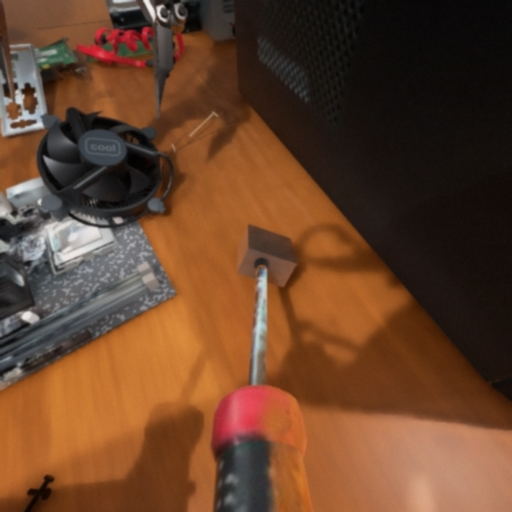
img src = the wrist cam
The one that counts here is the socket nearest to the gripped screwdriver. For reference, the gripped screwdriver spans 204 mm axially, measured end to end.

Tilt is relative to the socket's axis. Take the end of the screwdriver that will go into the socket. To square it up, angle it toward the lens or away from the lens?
Toward the lens

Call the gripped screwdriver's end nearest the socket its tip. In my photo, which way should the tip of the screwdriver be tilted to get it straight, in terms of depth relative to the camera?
Toward the camera

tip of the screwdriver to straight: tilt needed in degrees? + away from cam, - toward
-4°
